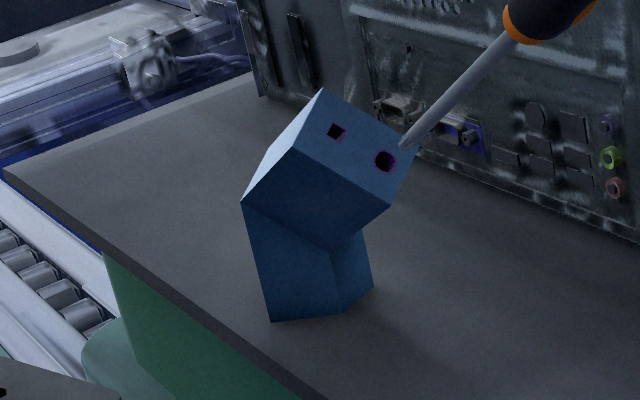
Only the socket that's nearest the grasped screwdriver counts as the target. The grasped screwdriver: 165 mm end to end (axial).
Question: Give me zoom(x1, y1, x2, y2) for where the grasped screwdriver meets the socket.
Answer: zoom(340, 100, 440, 200)
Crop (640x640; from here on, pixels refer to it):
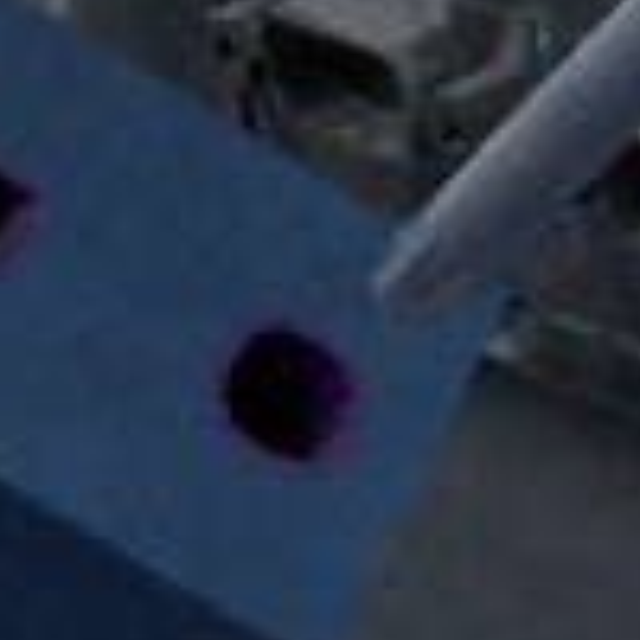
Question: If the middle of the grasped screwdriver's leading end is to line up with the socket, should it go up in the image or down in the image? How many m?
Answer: 0.0004 m down
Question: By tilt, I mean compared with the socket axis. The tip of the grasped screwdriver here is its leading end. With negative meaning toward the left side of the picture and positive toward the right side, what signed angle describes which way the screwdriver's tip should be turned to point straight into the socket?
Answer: -1.6°
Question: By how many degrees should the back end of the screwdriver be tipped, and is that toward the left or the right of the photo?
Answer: 1.6°, toward the right.
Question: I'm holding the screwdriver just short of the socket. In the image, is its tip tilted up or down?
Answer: Down
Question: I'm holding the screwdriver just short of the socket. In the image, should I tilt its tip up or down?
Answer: Up
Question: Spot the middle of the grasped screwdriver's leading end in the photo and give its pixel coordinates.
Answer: (391, 310)
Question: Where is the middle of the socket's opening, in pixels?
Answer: (288, 394)
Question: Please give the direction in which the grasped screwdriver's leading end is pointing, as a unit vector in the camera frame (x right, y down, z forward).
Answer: [-0.29, 0.32, 0.90]
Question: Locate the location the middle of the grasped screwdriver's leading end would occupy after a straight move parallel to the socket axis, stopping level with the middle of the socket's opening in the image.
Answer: (301, 387)
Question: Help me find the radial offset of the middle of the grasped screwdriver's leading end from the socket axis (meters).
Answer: 0.0008
